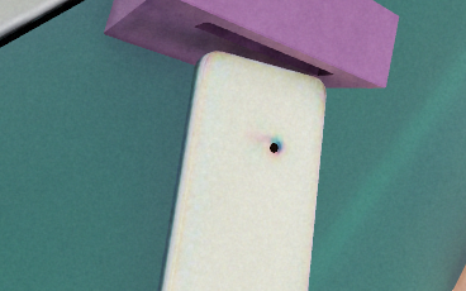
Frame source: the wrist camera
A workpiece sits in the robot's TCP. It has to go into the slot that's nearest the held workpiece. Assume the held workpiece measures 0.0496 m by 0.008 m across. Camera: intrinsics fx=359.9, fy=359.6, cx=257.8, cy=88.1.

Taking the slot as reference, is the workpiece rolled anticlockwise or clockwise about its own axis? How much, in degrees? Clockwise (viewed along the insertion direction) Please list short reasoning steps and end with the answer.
Across its leading end, its midline runs from [207, 49] to [318, 79]
Matched to the slot, that would run from [209, 48] to [315, 80]
So it's rolled about 4° anticlockwise
Final answer: 4° anticlockwise

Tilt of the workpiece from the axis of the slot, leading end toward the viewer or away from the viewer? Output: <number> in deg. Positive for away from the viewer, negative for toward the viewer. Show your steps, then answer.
If it were straight, the workpiece would be seen about 78° from end-on
It's seen about 76° from end-on
Its rear end leans 78 - 76 = 2° toward the viewer, so its leading end points away from the viewer
Final answer: 2

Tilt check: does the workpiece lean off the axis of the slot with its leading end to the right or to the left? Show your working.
Leading end at [267, 65]
50 mm back along its center line: [248, 214]
If it were straight, that would be at [233, 210]
The difference has a component of 16.0 px to the right
At about 3.07 px/mm, that's 16.0 / 3.07 = 5.2 mm
Its rear end leans asin(5.2 / 50) = 6° that way, so its leading end points to the left
Final answer: Left

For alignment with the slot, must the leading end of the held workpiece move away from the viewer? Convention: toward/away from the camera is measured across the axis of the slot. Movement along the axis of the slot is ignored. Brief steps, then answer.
Leading end at [267, 65], slot at [270, 52]
Gap along the axis ≈ 2.9 mm
Pushed straight in, it lands at [269, 57]
Its miss has a component of 5.4 px away from the viewer
Scale that way ≈ 0.71 px/mm
Offset = 5.4 / 0.71 = 7.6 mm
Final answer: No
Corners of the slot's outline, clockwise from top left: [193, 26], [207, 21], [336, 74], [317, 75]
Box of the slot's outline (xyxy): [193, 21, 336, 75]
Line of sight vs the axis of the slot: 76°
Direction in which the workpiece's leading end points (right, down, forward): [0.13, -0.97, 0.18]
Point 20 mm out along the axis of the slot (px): [256, 111]
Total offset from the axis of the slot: 7.6 mm
